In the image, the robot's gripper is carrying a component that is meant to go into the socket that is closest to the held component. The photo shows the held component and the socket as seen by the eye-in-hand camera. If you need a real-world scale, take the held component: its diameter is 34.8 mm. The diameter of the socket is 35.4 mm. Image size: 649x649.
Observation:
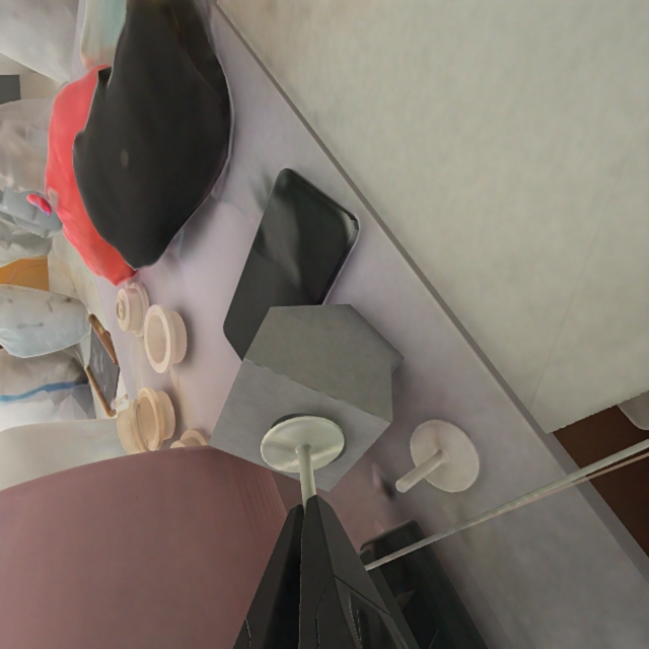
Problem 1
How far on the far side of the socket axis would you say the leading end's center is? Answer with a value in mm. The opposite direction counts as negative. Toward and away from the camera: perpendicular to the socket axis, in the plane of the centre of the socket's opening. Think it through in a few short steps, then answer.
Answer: Leading end at [302, 443], socket at [307, 440]
Gap along the axis ≈ 7.3 mm
Pushed straight in, it lands at [305, 429]
Its miss has a component of 10.1 px nearer to the camera
Scale that way ≈ 1.45 px/mm
Offset = 10.1 / 1.45 = 7.0 mm
Final answer: -7.0

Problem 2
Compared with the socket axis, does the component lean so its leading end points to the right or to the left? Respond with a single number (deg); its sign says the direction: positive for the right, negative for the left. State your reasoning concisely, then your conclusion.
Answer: Leading end at [302, 443]
20 mm back along its center line: [308, 488]
If it were straight, that would be at [293, 488]
The difference has a component of 15.1 px to the right
At about 2.67 px/mm, that's 15.1 / 2.67 = 5.7 mm
Its rear end leans asin(5.7 / 20) = 17° that way, so its leading end points to the left
Final answer: -17

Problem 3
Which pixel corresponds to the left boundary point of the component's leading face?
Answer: [260, 444]

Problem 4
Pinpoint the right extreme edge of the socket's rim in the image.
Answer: [346, 449]

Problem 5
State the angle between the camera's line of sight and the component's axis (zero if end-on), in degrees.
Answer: 54

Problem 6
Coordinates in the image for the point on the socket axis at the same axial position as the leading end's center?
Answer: [305, 454]

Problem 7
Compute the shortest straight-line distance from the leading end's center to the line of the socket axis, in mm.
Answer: 7.2
